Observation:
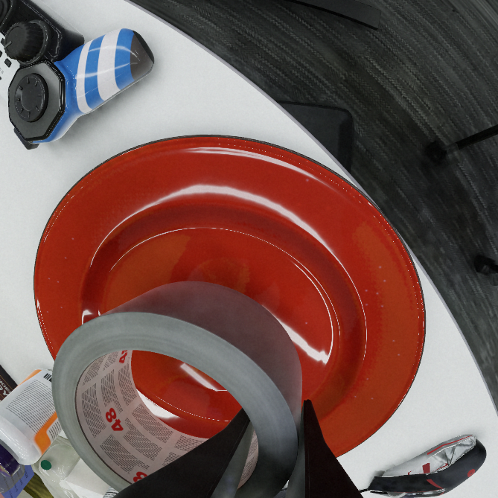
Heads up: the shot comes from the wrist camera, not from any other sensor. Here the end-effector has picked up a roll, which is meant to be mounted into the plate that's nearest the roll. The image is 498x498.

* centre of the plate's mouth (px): (203, 368)
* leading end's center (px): (197, 381)
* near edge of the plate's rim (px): (282, 151)
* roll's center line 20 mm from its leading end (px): (183, 402)
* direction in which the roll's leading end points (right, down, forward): [0.36, -0.11, 0.92]
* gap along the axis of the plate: 26.5 mm
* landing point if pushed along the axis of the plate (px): (210, 349)
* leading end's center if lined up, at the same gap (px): (189, 399)
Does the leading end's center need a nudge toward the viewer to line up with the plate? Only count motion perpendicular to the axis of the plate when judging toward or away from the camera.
no
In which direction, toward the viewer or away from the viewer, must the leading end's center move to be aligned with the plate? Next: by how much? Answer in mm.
16.1 mm away
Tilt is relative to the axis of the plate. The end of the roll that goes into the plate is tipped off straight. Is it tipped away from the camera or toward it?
away
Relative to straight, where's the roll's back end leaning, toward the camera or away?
It's leaning toward the camera.
